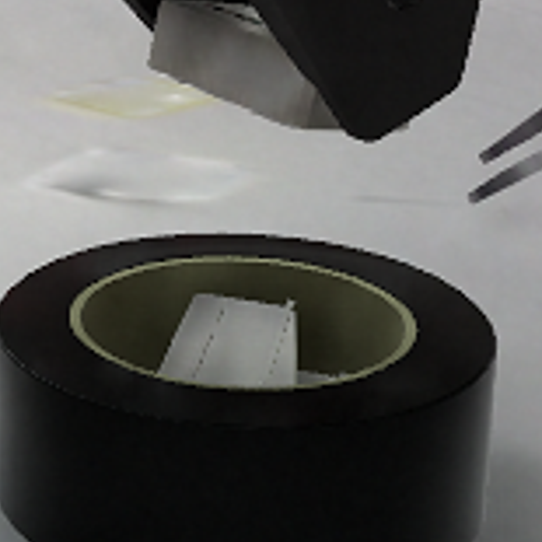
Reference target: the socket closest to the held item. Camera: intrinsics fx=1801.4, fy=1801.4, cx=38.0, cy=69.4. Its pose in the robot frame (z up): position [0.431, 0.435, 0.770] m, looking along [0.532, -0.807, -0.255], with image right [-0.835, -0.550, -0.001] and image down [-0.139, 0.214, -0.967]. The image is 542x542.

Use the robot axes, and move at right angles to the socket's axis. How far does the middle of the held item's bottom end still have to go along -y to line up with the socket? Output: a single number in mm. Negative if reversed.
-4
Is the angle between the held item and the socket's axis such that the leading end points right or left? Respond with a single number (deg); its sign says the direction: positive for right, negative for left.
-10
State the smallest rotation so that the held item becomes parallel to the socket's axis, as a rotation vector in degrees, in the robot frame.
[-10, 7, 0]
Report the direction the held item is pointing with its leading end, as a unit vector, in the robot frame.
[0.12, 0.18, -0.98]
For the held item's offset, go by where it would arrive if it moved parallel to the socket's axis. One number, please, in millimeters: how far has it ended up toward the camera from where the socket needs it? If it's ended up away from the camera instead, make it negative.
-3 mm
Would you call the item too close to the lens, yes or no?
No
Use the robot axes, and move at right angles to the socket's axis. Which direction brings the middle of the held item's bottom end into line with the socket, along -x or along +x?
+x
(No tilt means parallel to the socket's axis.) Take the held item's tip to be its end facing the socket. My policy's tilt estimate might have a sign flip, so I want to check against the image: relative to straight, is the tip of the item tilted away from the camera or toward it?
The tip is tilted toward the camera.
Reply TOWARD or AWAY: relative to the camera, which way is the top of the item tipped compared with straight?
AWAY
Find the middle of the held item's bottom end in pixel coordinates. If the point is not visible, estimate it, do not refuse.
[280, 102]
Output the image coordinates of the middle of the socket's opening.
[241, 316]
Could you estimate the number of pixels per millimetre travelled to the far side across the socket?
3.3
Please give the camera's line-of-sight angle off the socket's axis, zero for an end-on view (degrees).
68°
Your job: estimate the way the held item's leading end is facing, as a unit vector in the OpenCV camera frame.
[-0.19, 0.97, 0.17]
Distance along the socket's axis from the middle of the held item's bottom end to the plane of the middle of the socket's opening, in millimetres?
25 mm
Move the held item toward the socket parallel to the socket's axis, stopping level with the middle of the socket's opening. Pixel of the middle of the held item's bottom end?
[273, 309]
